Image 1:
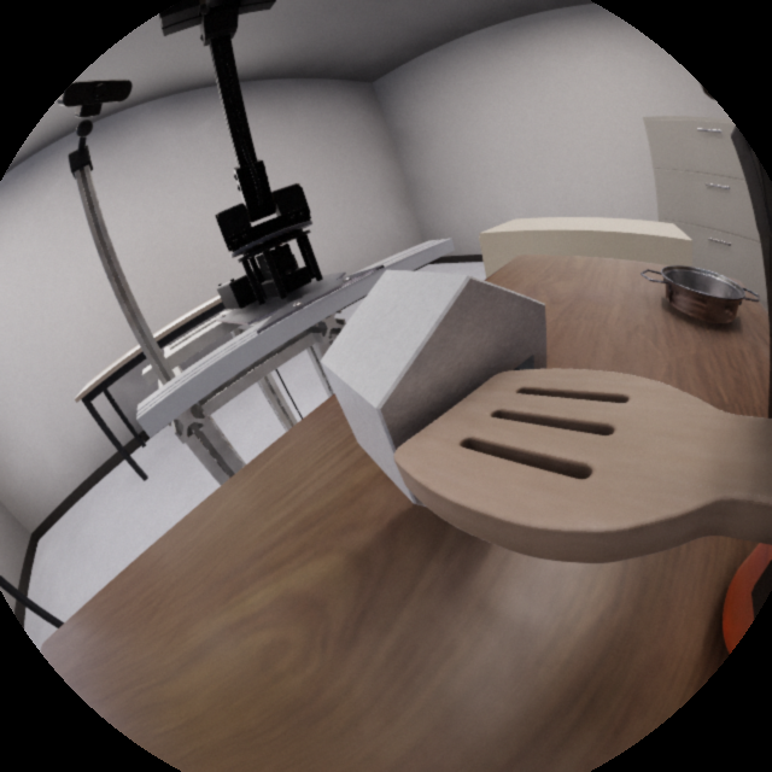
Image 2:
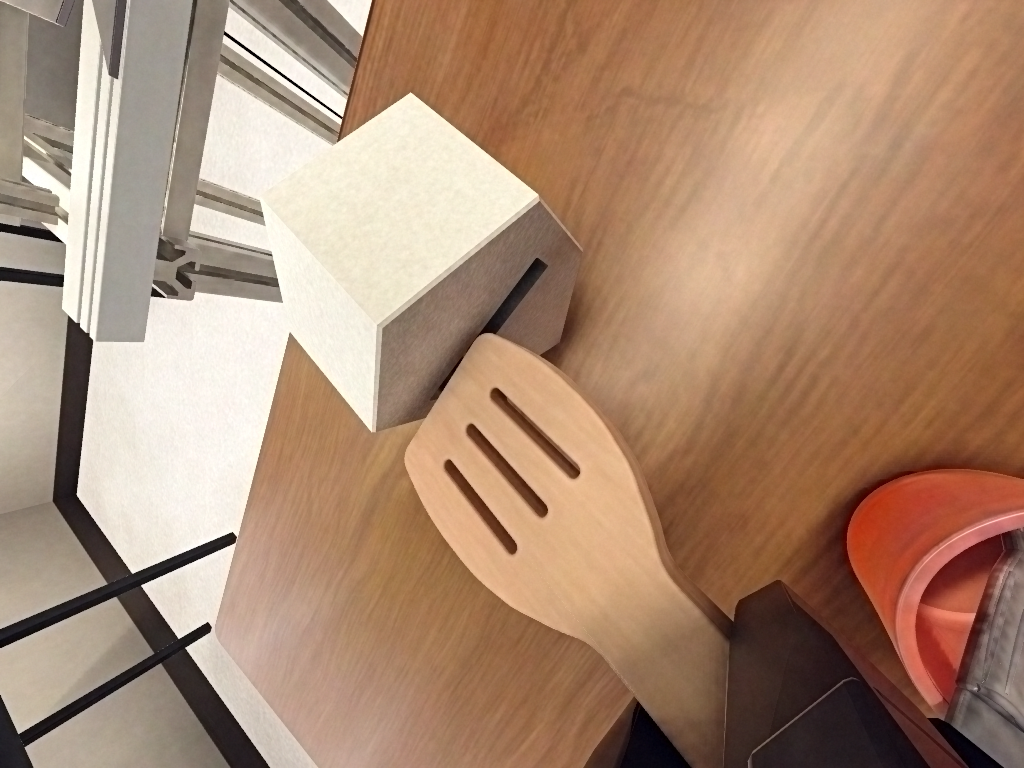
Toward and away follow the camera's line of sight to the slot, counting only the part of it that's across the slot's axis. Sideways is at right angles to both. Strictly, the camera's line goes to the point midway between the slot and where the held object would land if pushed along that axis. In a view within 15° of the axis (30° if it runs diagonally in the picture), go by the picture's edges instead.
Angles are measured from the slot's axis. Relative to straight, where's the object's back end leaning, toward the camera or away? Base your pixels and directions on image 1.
It's leaning toward the camera.
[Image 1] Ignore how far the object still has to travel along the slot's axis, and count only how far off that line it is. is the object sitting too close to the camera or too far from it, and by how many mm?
too close to the camera, 14.5 mm
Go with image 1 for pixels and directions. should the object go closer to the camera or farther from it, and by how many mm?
farther from the camera, 14.5 mm
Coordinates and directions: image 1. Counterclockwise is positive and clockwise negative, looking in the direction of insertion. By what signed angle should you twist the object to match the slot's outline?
+4°
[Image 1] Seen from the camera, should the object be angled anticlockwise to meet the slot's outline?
Yes
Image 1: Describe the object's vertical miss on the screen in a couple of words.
Too far down
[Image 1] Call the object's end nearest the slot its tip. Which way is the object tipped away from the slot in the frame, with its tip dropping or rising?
dropping
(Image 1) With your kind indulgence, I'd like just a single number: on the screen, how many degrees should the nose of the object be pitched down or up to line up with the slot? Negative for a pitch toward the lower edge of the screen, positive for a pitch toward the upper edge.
+15°
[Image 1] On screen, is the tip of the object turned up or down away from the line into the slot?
down
